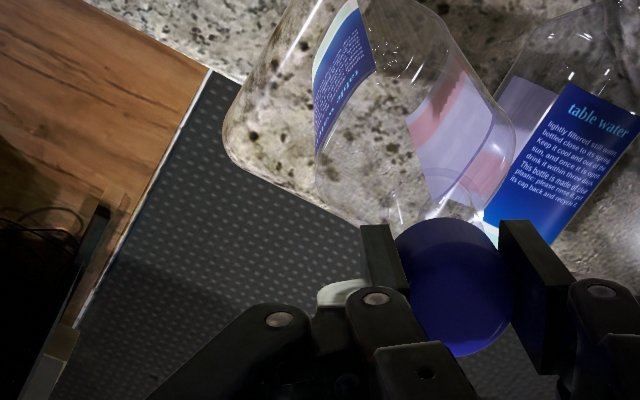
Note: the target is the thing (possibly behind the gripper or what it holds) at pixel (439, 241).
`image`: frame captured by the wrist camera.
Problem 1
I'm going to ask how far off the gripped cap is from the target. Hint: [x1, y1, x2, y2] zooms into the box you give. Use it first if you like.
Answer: [320, 160, 540, 380]
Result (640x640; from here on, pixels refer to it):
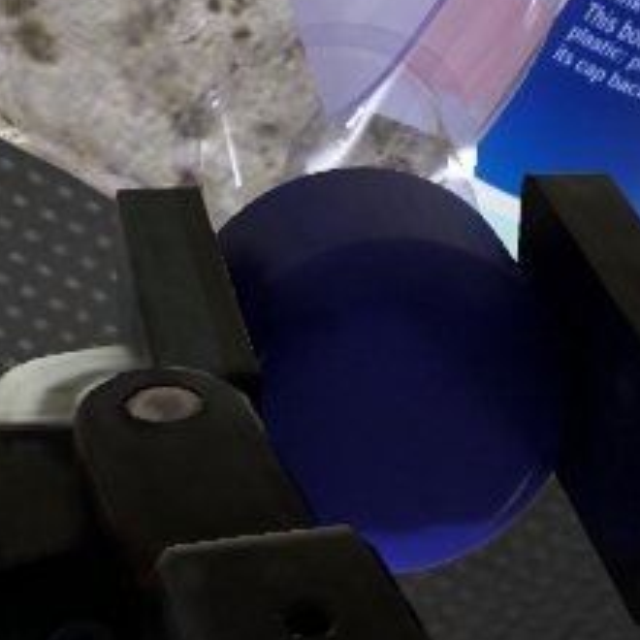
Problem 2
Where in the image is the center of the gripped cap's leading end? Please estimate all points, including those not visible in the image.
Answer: (348, 326)
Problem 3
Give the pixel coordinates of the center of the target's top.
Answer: (348, 237)
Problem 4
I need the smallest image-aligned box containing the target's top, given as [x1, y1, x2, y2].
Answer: [219, 127, 479, 341]
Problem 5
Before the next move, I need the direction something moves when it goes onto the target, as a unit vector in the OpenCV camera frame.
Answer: [-0.03, -0.52, 0.85]
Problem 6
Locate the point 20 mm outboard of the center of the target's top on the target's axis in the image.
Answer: (391, 368)
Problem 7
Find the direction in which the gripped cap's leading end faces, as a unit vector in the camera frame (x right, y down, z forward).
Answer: [-0.02, -0.32, 0.95]
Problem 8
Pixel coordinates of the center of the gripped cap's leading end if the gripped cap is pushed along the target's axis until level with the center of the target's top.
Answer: (323, 241)
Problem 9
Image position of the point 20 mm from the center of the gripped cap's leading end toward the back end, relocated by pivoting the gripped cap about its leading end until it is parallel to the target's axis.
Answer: (394, 476)
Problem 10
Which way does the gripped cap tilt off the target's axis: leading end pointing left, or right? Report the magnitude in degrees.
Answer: left, 4°
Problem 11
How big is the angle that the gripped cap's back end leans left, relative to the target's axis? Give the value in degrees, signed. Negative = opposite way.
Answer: -4
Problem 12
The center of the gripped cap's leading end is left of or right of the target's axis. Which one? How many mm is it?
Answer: left, 2.4 mm
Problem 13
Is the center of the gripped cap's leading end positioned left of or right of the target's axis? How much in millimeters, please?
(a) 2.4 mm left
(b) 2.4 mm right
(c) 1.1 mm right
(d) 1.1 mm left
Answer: a
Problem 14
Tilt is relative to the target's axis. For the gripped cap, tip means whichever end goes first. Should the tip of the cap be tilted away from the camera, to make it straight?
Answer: No
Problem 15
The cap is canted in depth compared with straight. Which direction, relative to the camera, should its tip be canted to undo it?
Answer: Toward the camera
